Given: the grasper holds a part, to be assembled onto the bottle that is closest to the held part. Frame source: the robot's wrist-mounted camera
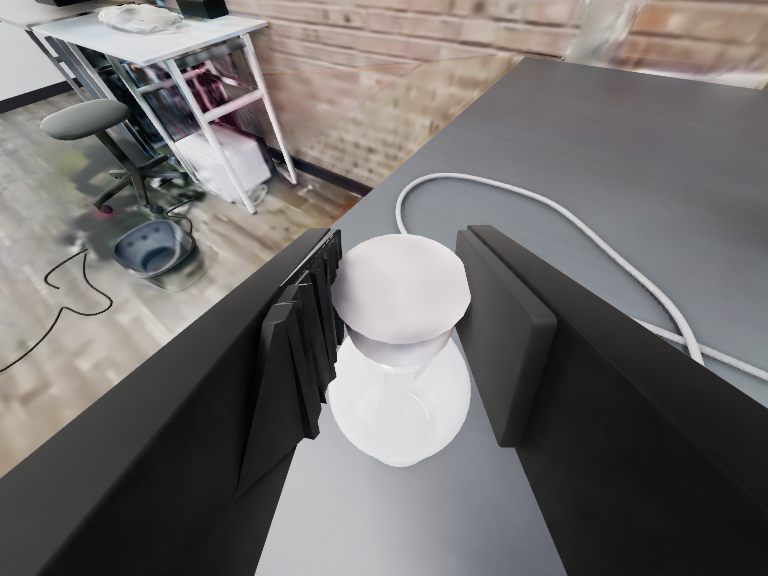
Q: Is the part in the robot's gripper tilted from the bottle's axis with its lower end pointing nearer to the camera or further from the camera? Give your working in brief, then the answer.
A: Lower end at (399, 315)
10 mm back along its center line: (399, 295)
If it were straight, that would be at (399, 297)
The difference has a component of 2.0 px further from the camera
At about 3.17 px/mm, that's 2.0 / 3.17 = 0.6 mm
Its top leans asin(0.6 / 10) = 3° that way, so its lower end points nearer to the camera
Final answer: nearer

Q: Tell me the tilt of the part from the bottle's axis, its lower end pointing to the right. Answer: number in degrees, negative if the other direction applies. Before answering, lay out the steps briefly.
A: Lower end at (399, 315)
10 mm back along its center line: (399, 295)
If it were straight, that would be at (399, 297)
The difference has a component of 0.5 px to the right
At about 3.77 px/mm, that's 0.5 / 3.77 = 0.1 mm
Its top leans asin(0.1 / 10) = 1° that way, so its lower end points to the left
Final answer: -1
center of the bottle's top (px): (397, 336)
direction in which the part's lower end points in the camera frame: [0.03, 0.62, 0.79]
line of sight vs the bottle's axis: 24°
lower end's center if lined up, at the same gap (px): (397, 314)
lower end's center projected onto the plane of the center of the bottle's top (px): (399, 337)
